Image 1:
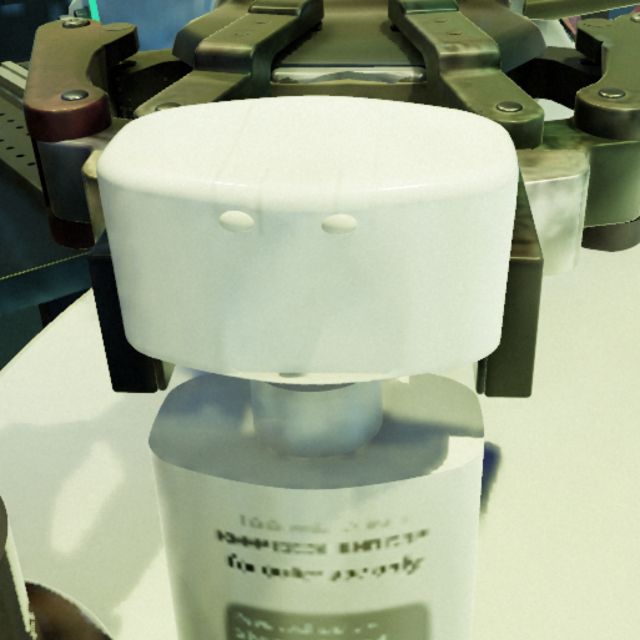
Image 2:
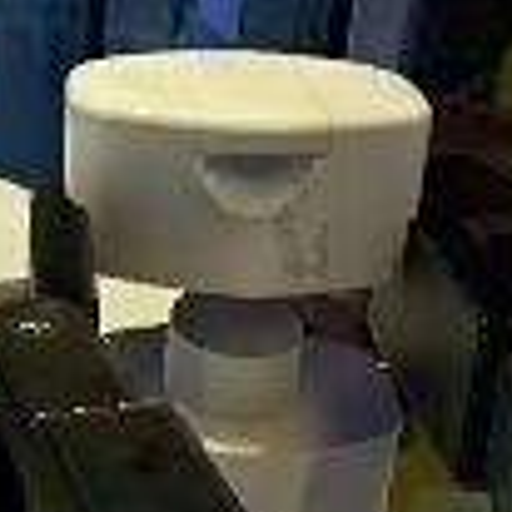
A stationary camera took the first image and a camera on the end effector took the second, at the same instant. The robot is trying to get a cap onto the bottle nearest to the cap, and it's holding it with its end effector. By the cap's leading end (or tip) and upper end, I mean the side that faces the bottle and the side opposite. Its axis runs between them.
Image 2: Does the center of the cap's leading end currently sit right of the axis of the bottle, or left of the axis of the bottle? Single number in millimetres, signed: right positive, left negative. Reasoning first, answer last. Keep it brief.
Leading end at (231, 243), bottle at (236, 318)
Gap along the axis ≈ 9.1 mm
Pushed straight on, it lands at (225, 301)
Its miss has a component of 12.2 px left
Scale that way ≈ 7.41 px/mm
Offset = 12.2 / 7.41 = 1.6 mm
=> -1.6
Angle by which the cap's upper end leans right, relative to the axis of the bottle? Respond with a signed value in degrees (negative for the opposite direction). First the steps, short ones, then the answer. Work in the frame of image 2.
Leading end at (231, 243)
20 mm back along its center line: (243, 106)
If it were straight, that would be at (246, 109)
The difference has a component of 3.3 px left
At about 7.77 px/mm, that's 3.3 / 7.77 = 0.4 mm
Its upper end leans asin(0.4 / 20) = 1° that way, so its leading end points right
=> -1
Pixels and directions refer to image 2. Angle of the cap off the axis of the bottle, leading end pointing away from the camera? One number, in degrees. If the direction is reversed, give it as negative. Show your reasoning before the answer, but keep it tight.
If it were straight, the cap would be seen about 62° from end-on
It's seen about 64° from end-on
Its upper end leans 64 - 62 = 2° away from the camera, so its leading end points towards the camera
=> -2
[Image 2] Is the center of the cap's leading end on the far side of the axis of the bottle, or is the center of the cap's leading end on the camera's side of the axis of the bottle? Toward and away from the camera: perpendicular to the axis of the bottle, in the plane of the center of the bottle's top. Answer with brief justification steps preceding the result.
Image 2: leading end at (231, 243), bottle at (236, 318)
Image 1: leading end at (315, 311), bottle at (315, 353)
Let g be the gap along the axis, d the offset away from image 2's camera, and s the offset to the right in image 2
s ≈ -1.6 mm
In image 2 it looks 9.9 mm out along the axis: 0.85 g + 0.53 d = 9.9
In image 1 it looks 5.3 mm out along the axis: 0.84 g - 0.51 d + 0.17 s = 5.3
Solving: g = 9.1 mm, d = 4.1 mm
=> far side
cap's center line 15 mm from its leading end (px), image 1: (311, 203)
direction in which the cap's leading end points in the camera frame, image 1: [0.01, 0.88, 0.48]
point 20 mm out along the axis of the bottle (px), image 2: (250, 186)
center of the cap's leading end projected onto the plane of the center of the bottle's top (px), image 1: (317, 371)
